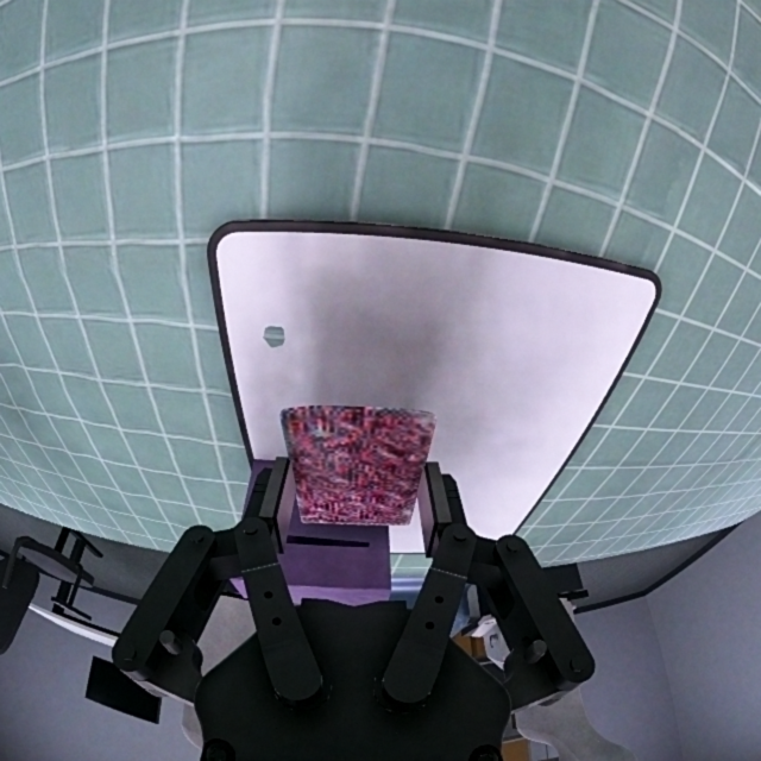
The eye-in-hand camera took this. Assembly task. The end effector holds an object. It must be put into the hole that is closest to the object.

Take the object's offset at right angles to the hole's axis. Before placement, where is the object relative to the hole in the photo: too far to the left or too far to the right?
It's too far to the right.
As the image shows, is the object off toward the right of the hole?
Yes
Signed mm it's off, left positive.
-22.3 mm
